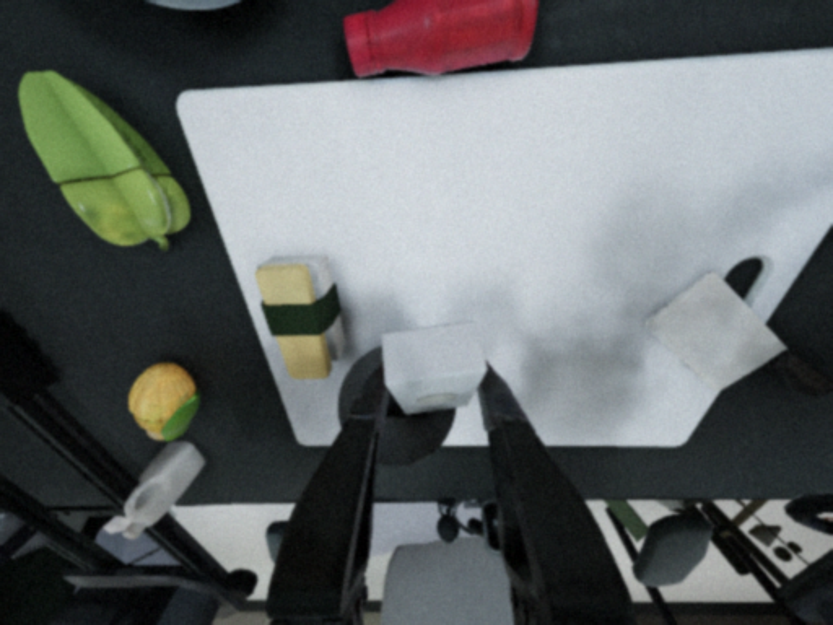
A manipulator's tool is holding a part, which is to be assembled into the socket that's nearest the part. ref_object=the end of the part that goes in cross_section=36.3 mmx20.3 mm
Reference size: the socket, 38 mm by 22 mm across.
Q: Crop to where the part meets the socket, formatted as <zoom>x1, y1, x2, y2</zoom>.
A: <zoom>340, 260, 570, 490</zoom>
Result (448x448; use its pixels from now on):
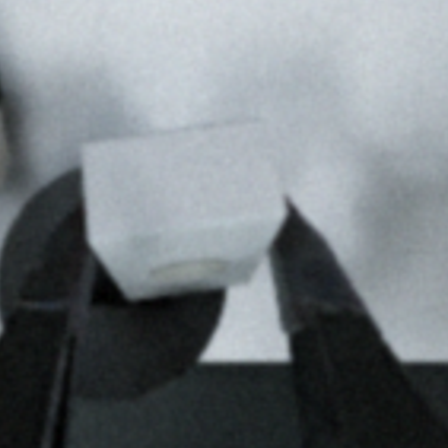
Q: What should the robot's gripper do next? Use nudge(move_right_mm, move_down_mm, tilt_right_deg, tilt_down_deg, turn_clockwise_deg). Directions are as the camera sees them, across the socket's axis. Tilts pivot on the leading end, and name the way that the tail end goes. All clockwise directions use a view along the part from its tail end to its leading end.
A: nudge(-22.9, 1.3, 0, 0, 7)
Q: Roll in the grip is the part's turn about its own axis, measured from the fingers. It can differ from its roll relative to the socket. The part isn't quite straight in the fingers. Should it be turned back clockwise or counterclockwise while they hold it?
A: It should be turned back clockwise, 7 degrees.
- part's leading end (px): (183,257)
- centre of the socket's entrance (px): (110,268)
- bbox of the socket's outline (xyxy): [47, 232, 171, 305]
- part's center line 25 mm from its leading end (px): (182,236)
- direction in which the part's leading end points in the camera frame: [0.07, 0.48, 0.88]
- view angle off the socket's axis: 14°
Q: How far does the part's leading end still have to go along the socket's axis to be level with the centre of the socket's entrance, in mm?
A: Hard to tell from nearly end-on: roughly 0 to 18 mm. A side view would help.
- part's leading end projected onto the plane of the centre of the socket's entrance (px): (183,263)
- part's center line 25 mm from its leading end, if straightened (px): (182,236)
